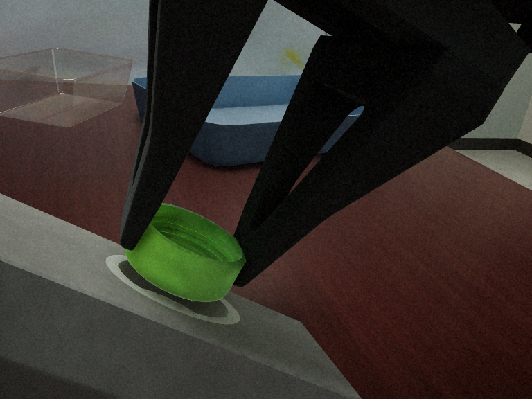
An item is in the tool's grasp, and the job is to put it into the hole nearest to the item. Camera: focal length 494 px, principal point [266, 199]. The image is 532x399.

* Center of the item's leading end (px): [175, 270]
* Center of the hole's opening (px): [174, 287]
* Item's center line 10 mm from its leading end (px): [191, 240]
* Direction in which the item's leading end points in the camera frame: [-0.47, 0.85, 0.23]
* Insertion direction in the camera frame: [-0.44, 0.90, 0.01]
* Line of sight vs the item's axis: 65°
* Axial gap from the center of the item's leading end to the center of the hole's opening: 4.0 mm
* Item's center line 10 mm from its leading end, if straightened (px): [192, 238]
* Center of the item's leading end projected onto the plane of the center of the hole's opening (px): [169, 284]
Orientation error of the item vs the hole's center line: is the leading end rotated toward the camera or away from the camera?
Away
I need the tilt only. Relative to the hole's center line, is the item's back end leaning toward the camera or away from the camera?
Toward
